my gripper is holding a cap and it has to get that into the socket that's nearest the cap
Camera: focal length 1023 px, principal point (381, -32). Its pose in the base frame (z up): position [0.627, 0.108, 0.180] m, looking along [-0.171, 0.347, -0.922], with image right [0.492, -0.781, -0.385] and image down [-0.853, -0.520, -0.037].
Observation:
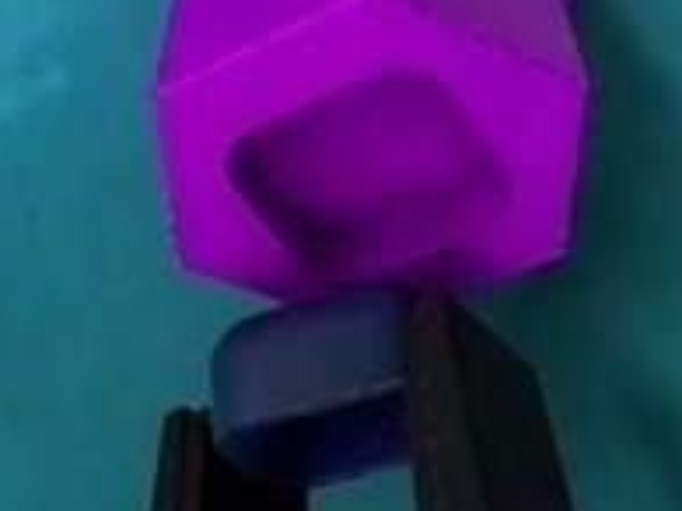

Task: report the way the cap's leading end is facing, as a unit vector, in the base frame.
[0.42, 0.75, -0.51]
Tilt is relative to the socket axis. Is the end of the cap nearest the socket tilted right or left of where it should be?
left
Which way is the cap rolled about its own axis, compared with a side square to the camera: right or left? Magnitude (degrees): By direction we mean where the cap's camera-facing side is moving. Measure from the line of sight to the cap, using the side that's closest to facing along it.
12° left
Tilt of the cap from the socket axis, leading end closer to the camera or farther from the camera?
Closer
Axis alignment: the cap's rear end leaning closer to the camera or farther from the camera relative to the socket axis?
Farther
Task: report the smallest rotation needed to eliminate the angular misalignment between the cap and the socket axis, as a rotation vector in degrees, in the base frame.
[-13, 9, 2]
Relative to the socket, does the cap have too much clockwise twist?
Yes.
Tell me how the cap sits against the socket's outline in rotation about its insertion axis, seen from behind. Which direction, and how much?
Clockwise, 14 degrees
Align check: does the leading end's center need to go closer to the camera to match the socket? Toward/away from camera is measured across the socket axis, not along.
Yes
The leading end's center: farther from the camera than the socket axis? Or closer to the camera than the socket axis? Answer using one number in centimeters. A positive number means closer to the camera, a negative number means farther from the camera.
-2.14
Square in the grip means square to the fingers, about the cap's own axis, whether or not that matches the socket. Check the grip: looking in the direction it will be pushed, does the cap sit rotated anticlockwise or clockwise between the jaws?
It sits rotated clockwise between the jaws.
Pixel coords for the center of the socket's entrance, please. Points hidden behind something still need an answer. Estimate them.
(372, 183)
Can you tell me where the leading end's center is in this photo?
(336, 325)
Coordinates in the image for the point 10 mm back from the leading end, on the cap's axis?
(347, 398)
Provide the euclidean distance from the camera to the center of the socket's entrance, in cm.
13.7 cm
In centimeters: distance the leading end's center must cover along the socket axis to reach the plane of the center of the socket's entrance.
0.57 cm
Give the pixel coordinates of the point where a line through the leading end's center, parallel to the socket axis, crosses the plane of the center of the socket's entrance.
(336, 292)
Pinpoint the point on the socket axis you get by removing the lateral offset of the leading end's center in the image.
(373, 216)
